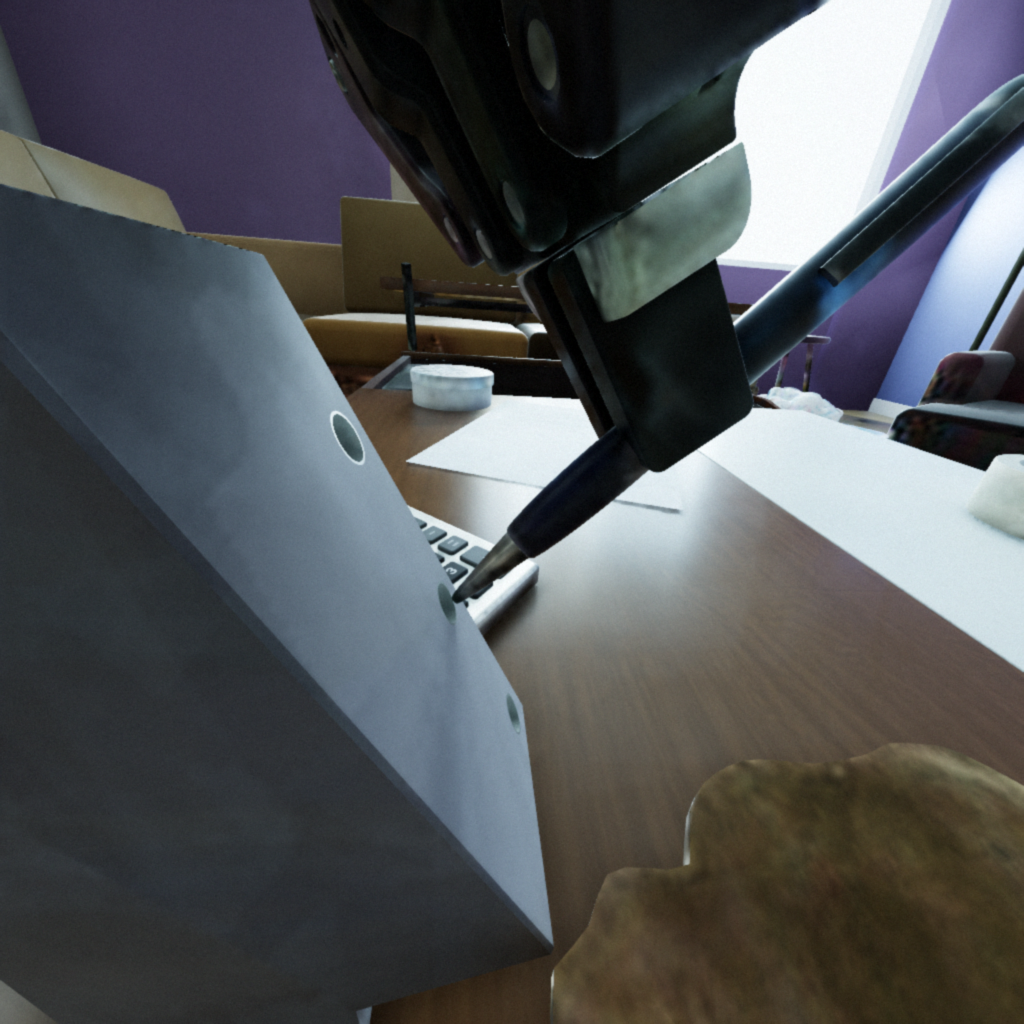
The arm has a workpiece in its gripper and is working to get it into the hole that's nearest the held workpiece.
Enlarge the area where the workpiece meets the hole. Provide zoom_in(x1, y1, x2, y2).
zoom_in(380, 460, 620, 700)
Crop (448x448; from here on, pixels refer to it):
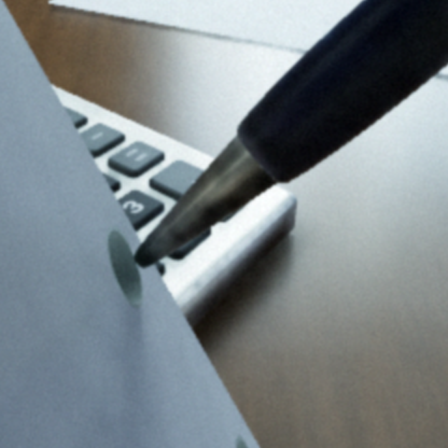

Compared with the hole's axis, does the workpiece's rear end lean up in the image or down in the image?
Up

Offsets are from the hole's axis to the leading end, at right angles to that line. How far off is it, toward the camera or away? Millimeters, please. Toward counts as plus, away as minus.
-2.8 mm

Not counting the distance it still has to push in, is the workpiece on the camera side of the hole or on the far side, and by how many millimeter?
On the far side, 2.8 mm.

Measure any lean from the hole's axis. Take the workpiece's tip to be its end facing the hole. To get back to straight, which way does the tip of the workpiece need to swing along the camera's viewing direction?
Toward the camera

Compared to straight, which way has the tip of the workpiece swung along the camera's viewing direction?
Away from the camera
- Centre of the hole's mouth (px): [125, 266]
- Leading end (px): [137, 263]
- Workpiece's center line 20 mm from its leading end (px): [281, 138]
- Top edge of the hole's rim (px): [113, 230]
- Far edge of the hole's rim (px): [136, 262]
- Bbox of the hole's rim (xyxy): [108, 230, 141, 303]
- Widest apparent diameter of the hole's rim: 77 px
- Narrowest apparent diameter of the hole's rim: 24 px
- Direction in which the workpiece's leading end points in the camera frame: [-0.75, 0.66, 0.07]
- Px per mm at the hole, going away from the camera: 3.1

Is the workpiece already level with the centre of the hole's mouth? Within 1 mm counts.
Yes
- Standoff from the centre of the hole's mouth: 0.4 mm
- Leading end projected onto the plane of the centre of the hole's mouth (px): [133, 264]
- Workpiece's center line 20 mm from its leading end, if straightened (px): [315, 196]
